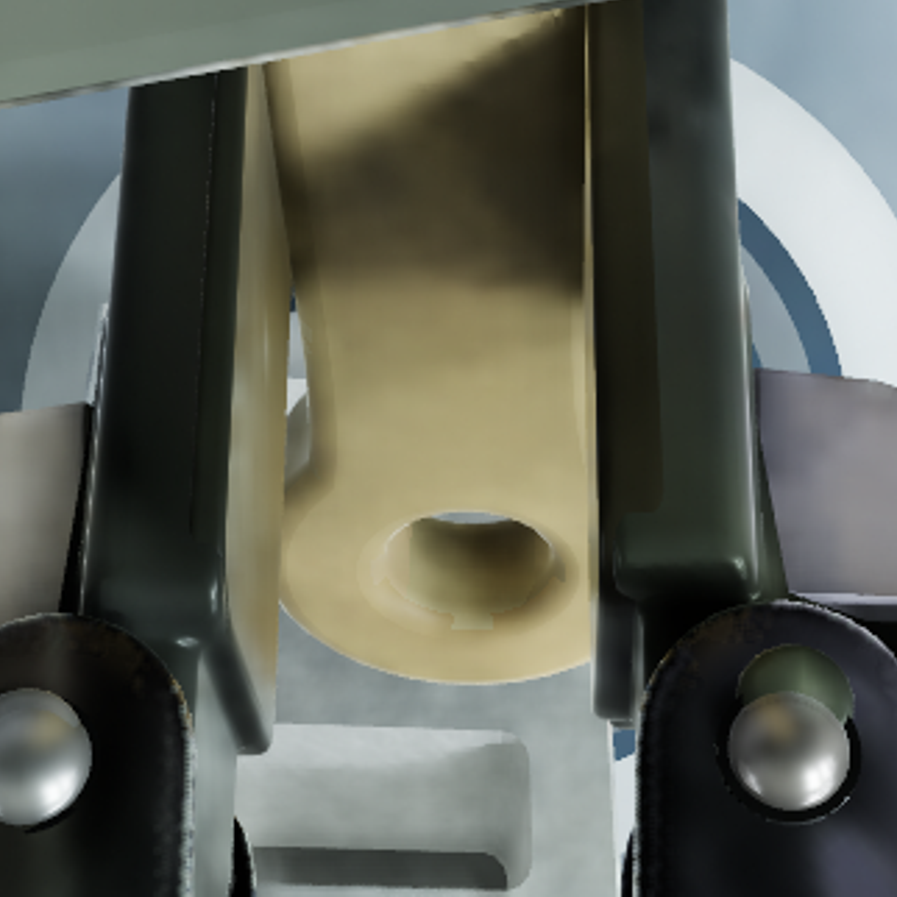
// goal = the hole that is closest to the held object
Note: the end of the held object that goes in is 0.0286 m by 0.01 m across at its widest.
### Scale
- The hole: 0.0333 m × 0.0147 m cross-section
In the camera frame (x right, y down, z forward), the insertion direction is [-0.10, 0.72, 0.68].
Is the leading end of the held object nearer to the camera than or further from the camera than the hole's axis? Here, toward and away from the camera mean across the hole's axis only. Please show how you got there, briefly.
Leading end at (479, 638), hole at (327, 803)
Gap along the axis ≈ 23.3 mm
Pushed straight in, it lands at (455, 804)
Its miss has a component of 9.8 px further from the camera
Scale that way ≈ 10.9 px/mm
Offset = 9.8 / 10.9 = 0.9 mm
Final answer: further
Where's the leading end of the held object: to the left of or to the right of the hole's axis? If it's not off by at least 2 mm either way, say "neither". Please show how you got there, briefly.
Leading end at (479, 638), hole at (327, 803)
Gap along the axis ≈ 23.3 mm
Pushed straight in, it lands at (455, 804)
Its miss has a component of 127.5 px to the right
Scale that way ≈ 12.24 px/mm
Offset = 127.5 / 12.24 = 10.4 mm
Final answer: right
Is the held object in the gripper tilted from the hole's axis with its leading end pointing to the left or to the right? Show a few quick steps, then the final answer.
Leading end at (479, 638)
50 mm back along its center line: (439, 130)
If it were straight, that would be at (551, 131)
The difference has a component of 111.3 px to the left
At about 17.33 px/mm, that's 111.3 / 17.33 = 6.4 mm
Its rear end leans asin(6.4 / 50) = 7° that way, so its leading end points to the right
Final answer: right
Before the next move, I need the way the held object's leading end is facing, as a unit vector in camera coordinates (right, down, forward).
[0.03, 0.72, 0.69]
